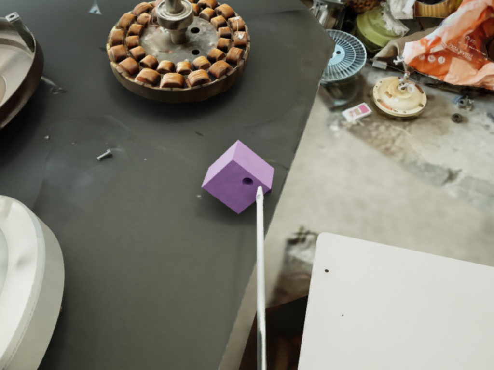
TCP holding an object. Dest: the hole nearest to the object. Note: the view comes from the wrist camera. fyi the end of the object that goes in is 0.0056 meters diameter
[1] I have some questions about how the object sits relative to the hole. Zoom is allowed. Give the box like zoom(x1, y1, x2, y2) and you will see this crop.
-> zoom(210, 150, 310, 250)
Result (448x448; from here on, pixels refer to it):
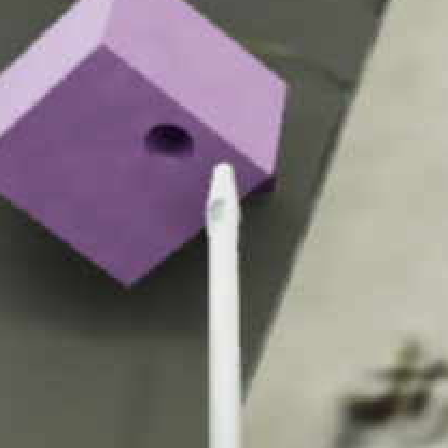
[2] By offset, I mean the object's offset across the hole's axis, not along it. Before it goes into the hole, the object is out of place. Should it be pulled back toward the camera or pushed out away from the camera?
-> Pushed out
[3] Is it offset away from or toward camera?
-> Toward
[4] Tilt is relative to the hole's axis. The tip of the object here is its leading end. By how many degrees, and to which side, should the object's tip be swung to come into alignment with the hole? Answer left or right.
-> 7 degrees, right
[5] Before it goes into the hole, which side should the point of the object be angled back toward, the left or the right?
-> It should be angled back toward the right.
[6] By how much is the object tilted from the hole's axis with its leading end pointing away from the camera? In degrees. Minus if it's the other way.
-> 2
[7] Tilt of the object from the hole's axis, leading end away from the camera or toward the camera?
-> Away
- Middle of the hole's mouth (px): [169, 143]
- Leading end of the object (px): [223, 169]
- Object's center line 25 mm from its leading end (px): [224, 268]
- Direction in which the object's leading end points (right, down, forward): [0.02, -0.61, 0.79]
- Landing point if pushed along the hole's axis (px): [229, 138]
